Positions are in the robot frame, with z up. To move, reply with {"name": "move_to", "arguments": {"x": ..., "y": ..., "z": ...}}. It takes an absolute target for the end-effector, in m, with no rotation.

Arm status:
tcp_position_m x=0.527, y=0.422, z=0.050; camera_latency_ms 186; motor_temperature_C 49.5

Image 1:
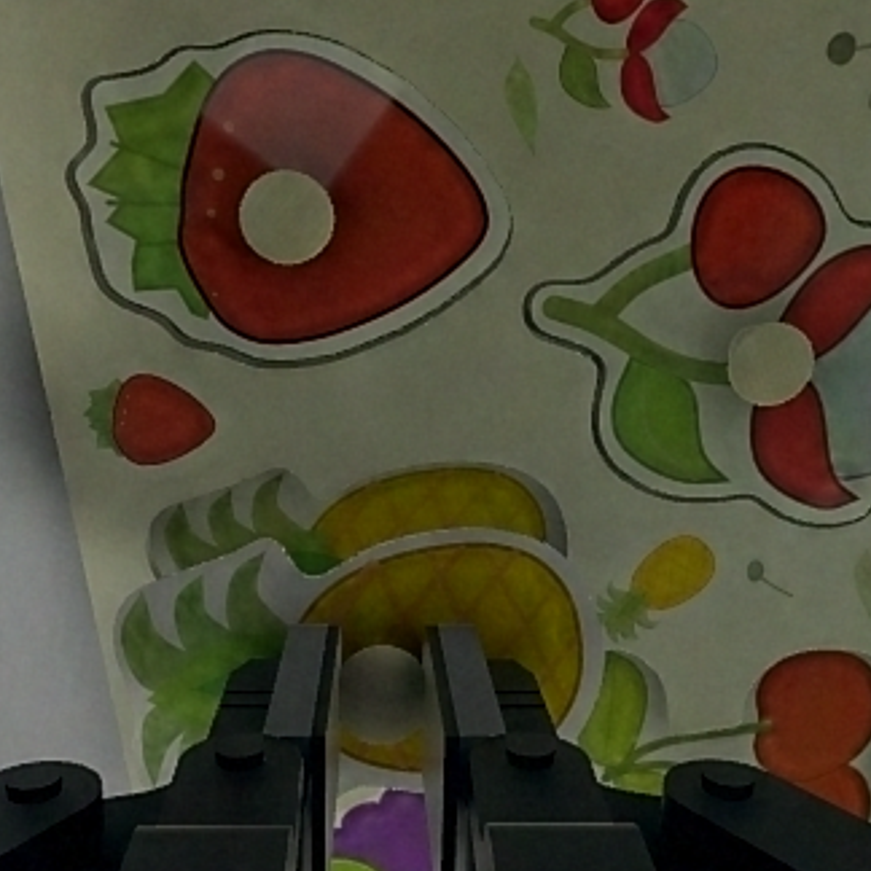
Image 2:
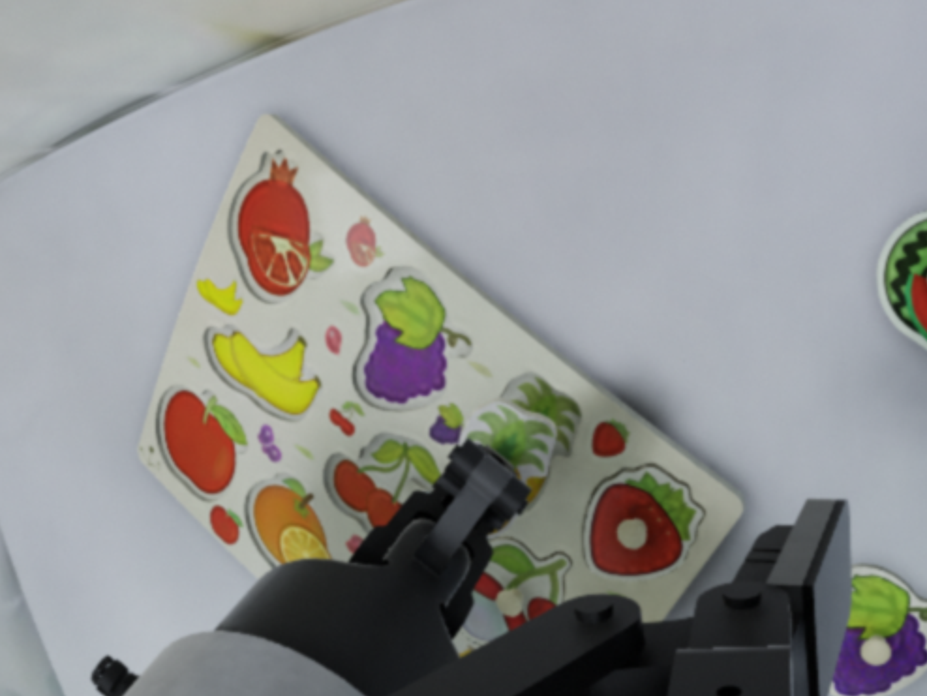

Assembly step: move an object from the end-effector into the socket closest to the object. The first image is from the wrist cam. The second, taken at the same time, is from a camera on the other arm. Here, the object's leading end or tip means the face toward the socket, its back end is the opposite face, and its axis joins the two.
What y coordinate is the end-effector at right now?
0.422
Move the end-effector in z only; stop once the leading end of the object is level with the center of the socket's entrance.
{"name": "move_to", "arguments": {"x": 0.527, "y": 0.422, "z": 0.021}}
